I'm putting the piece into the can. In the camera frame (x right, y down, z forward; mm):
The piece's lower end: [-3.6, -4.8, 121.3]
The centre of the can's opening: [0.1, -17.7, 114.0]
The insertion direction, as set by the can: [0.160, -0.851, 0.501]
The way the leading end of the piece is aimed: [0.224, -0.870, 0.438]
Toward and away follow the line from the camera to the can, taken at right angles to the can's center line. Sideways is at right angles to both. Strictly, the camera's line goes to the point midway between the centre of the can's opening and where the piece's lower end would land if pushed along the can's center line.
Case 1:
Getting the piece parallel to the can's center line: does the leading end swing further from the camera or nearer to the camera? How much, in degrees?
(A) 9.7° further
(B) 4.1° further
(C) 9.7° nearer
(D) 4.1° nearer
B
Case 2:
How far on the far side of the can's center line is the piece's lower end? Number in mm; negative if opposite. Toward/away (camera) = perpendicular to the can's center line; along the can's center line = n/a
13.0
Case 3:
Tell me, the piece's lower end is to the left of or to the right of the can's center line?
Left
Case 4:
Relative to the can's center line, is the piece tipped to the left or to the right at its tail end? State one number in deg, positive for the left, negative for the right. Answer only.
3.3
